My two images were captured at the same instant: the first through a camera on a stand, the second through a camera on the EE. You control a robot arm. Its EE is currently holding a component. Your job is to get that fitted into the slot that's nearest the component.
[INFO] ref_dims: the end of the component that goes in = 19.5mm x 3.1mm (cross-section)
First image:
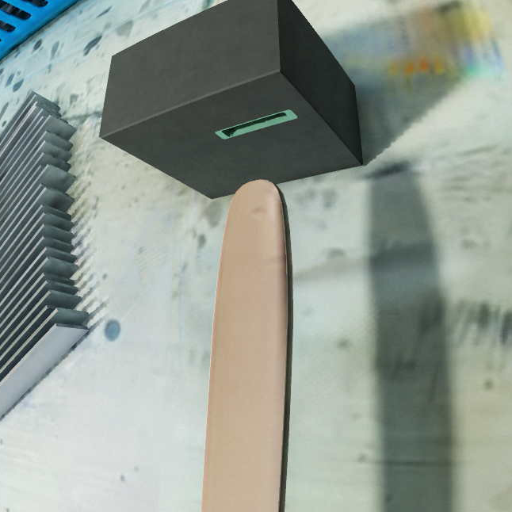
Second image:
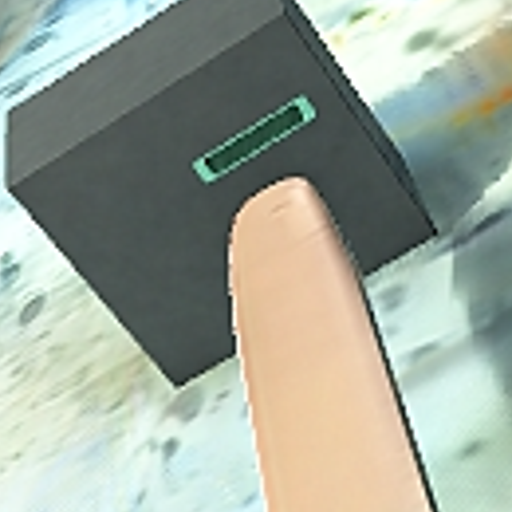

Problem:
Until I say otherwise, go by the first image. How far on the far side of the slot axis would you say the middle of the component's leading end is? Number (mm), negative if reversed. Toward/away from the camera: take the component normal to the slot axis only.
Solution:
2
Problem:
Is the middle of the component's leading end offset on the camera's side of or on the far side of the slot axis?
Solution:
Far side
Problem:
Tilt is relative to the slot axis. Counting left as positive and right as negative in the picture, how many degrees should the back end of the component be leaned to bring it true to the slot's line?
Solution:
-2°
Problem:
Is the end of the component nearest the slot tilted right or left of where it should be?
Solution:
right
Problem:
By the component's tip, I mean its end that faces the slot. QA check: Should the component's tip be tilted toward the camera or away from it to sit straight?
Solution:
The tip should be tilted 3° toward the camera.
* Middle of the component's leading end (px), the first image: (257,183)
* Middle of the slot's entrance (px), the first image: (255,124)
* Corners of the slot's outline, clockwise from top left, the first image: (220,131), (284,111), (291,119), (228,137)
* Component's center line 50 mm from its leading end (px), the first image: (250,369)
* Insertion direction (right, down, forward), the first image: [0.03, -0.97, 0.26]
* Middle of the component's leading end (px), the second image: (271,195)
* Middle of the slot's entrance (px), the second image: (254,139)
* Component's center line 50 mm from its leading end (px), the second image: (309,344)
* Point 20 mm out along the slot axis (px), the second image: (269,192)
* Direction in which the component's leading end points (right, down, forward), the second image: [-0.06, -0.43, 0.90]
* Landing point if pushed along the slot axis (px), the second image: (258,150)
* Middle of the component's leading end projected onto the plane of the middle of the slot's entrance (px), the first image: (257,129)
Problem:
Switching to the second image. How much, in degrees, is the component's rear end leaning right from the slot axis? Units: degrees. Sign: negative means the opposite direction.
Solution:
-1
